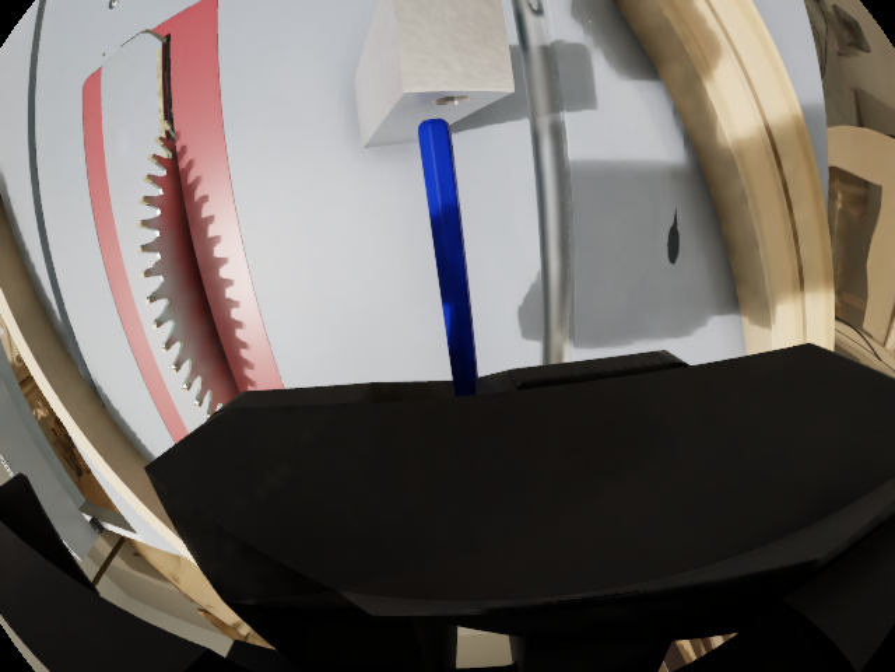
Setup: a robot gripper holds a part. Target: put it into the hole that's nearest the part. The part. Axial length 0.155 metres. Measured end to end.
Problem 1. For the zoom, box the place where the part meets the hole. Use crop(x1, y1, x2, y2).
crop(330, 80, 520, 270)
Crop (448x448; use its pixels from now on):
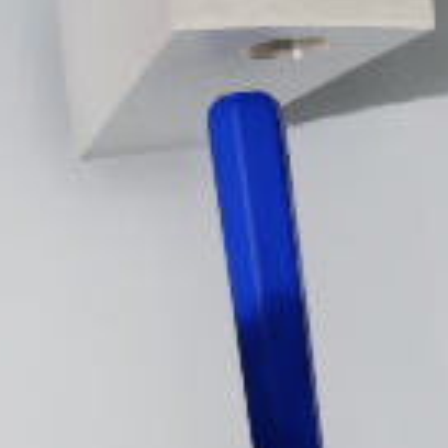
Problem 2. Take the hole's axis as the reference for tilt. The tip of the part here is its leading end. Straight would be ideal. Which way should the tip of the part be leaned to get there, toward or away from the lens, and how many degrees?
Away from the lens, 5°
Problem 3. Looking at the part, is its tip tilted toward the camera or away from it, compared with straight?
toward
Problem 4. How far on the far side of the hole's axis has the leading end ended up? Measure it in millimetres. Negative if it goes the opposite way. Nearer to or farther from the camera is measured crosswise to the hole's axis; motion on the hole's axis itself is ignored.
-0.1
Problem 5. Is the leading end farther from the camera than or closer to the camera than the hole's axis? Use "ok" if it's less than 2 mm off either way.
ok
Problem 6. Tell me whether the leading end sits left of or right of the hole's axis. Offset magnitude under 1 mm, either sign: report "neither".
Left
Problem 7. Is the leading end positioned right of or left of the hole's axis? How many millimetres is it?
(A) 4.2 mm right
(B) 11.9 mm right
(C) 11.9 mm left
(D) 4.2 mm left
D
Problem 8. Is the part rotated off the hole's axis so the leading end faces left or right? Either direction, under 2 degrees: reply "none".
none
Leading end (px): [241, 93]
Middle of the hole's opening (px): [287, 48]
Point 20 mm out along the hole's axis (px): [313, 278]
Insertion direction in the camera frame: [-0.11, -0.91, -0.40]
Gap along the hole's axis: 3.5 mm
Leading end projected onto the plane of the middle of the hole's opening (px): [237, 54]
